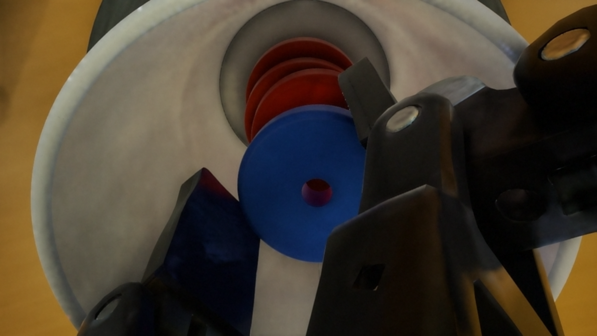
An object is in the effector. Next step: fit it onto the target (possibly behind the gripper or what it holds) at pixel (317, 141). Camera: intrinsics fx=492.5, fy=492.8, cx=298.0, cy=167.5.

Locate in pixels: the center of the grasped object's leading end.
(319, 178)

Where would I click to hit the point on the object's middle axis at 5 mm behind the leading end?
(317, 185)

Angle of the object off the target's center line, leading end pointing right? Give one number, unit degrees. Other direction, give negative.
+5

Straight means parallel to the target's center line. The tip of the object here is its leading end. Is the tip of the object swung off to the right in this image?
Yes.

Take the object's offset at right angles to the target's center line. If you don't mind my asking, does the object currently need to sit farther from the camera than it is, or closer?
closer

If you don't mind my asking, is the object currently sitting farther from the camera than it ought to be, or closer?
farther

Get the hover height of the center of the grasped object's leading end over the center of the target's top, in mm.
19

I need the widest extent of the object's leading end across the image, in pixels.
152

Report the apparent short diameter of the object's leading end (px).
142

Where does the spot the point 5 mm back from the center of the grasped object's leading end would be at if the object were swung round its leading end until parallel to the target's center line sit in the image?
(319, 187)

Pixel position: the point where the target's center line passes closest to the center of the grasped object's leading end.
(319, 169)

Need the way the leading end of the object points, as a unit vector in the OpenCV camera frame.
[0.10, -0.32, 0.94]

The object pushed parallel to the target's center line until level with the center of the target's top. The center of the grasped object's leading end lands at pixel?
(316, 148)

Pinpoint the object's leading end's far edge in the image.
(323, 246)

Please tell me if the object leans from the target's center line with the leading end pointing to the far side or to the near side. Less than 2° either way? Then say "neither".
far side
